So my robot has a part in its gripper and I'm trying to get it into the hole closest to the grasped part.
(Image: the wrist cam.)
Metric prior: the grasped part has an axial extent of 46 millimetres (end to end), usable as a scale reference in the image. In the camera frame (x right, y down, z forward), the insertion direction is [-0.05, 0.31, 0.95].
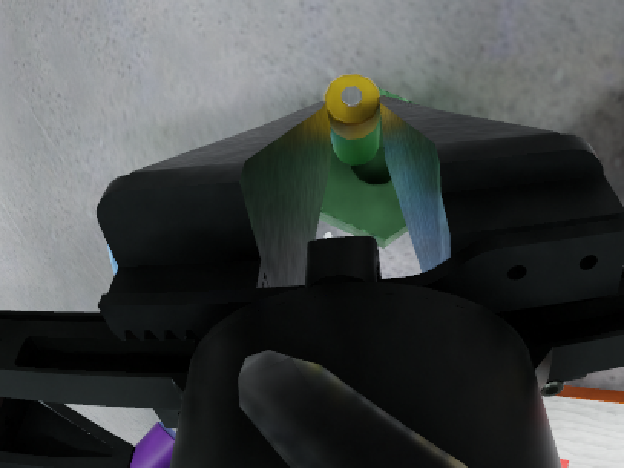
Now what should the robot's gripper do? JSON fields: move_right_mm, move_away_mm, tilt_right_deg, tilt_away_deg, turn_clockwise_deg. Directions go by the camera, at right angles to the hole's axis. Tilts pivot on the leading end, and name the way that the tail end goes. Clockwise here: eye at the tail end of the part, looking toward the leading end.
{"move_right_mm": 7.3, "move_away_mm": -5.1, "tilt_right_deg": 0, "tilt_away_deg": -1, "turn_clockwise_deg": 0}
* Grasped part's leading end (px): (355,144)
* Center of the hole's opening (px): (376,158)
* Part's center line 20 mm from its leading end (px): (354,125)
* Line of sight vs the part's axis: 18°
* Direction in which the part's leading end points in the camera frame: [-0.05, 0.32, 0.95]
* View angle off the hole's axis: 16°
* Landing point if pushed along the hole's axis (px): (356,145)
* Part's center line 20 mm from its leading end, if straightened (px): (354,126)
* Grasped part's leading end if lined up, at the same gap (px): (376,157)
